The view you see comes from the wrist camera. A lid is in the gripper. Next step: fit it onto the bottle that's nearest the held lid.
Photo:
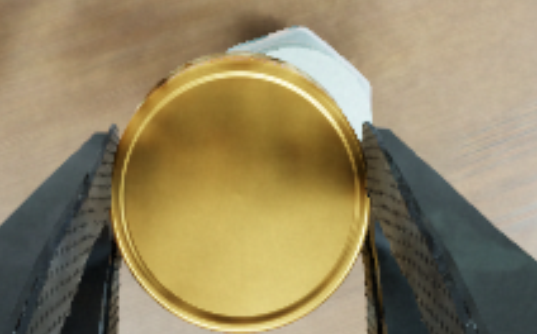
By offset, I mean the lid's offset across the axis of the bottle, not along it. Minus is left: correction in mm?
12.6 mm
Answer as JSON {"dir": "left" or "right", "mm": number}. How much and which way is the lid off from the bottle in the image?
{"dir": "left", "mm": 12.6}
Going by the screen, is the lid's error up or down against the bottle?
The error is down on the screen.
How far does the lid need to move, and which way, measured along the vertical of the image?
2.0 mm toward the top
